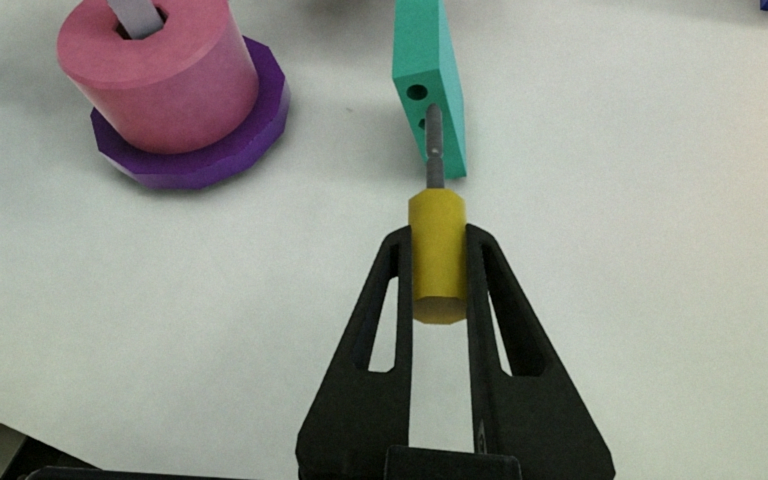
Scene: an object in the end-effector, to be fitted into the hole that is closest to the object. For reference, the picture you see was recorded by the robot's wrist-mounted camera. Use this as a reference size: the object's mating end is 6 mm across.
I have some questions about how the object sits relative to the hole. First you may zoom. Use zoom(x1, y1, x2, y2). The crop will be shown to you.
zoom(380, 50, 520, 190)
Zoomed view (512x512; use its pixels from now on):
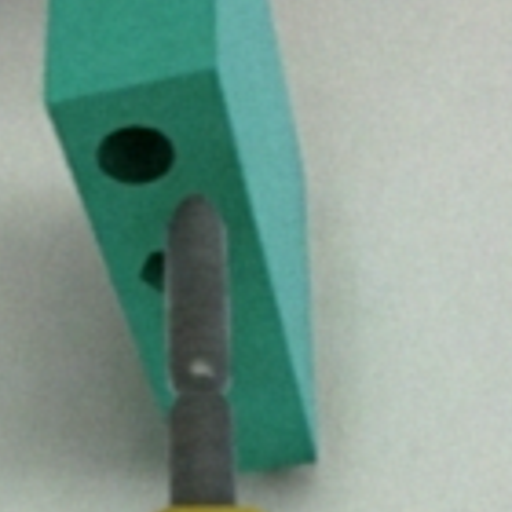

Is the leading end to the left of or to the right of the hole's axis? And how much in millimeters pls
Right, 6.0 mm

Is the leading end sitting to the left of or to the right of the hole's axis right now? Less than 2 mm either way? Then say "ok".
Right

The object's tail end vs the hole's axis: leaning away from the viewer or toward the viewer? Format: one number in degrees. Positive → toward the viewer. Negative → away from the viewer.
8

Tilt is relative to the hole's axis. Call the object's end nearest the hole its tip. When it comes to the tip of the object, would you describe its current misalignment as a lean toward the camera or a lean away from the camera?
Away

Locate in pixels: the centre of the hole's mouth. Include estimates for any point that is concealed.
(135, 156)

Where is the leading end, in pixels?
(194, 205)

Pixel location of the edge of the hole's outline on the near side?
(135, 125)

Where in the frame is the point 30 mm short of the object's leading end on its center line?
(200, 420)

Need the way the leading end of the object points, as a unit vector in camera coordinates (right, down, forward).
[0.05, -0.82, 0.57]

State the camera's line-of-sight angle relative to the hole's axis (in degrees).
45°

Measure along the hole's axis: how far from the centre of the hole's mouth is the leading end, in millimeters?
7.2 mm

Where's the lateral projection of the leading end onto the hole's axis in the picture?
(134, 208)

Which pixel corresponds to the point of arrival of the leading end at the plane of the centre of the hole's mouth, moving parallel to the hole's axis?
(194, 152)
